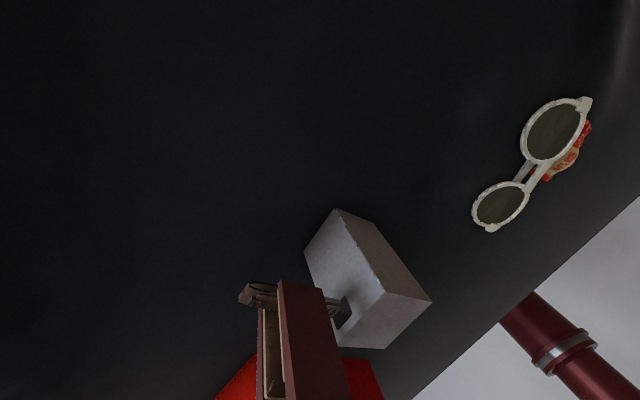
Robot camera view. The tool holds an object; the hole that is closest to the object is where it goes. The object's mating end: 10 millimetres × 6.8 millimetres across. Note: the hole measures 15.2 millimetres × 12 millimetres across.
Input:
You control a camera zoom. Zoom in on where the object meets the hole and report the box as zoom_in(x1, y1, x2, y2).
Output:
zoom_in(310, 250, 410, 350)
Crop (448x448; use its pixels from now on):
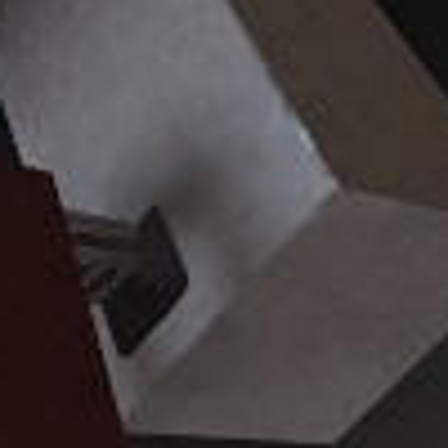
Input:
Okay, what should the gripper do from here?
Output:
Turn the object 6 deg counterclockwise, as seen from its back end. Then slide it straight in.
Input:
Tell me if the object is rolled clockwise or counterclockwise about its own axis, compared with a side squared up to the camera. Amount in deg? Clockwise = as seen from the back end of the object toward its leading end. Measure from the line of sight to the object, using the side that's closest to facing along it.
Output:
Counterclockwise, 36 deg
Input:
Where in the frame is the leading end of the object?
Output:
(117, 264)
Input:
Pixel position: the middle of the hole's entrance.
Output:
(139, 281)
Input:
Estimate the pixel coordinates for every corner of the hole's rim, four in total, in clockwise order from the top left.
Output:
(156, 200), (193, 285), (121, 365), (90, 278)
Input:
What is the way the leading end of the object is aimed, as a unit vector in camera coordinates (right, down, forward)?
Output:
[0.80, 0.33, 0.50]
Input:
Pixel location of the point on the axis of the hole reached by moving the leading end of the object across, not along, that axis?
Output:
(124, 279)
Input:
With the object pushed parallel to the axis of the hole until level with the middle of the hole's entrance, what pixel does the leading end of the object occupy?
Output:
(132, 266)
